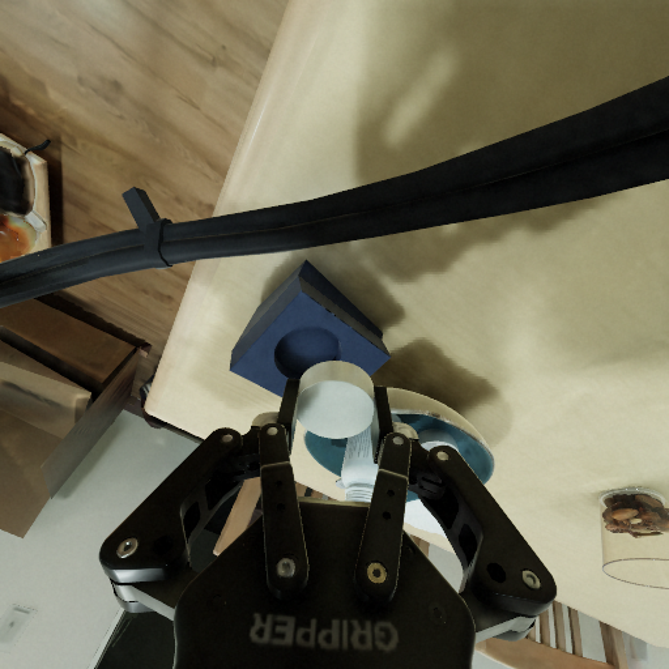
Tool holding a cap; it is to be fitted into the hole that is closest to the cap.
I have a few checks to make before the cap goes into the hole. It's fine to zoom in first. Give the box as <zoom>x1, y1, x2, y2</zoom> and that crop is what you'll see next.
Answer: <zoom>230, 310, 390, 470</zoom>
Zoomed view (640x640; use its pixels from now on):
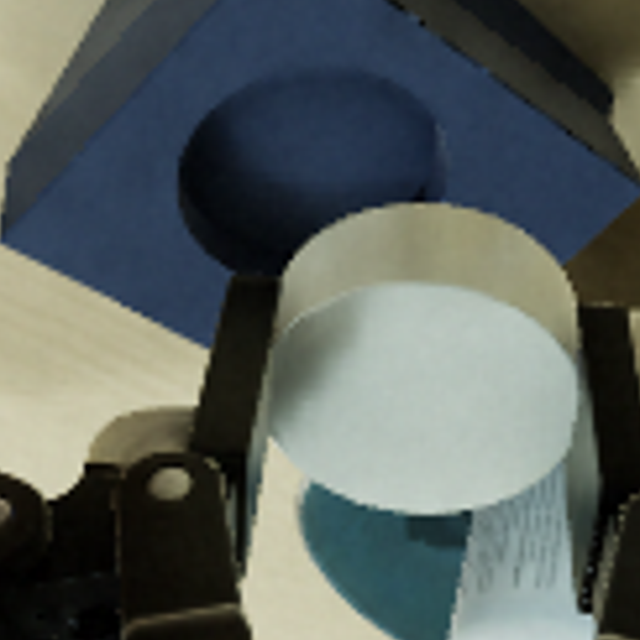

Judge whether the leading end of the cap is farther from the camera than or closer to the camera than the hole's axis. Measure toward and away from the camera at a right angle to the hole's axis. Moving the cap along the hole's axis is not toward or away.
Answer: farther

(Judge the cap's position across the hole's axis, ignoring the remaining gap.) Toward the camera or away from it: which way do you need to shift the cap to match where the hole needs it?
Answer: Toward

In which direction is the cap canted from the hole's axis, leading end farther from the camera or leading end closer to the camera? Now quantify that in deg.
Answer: farther, 3 degrees

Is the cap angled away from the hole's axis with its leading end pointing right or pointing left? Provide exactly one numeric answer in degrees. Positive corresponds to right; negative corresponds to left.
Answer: 13

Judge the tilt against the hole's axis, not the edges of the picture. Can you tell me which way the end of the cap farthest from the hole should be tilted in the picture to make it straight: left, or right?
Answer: Right

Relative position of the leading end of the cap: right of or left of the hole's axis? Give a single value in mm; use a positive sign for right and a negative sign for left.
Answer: 11.4
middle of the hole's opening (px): [315, 182]
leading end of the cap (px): [425, 322]
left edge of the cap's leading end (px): [277, 337]
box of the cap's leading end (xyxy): [273, 202, 576, 428]
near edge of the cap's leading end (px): [400, 202]
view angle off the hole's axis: 37 degrees
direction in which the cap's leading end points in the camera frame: [0.04, -0.54, 0.84]
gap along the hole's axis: 35.7 mm
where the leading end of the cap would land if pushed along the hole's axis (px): [385, 179]
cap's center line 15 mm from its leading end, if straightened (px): [446, 397]
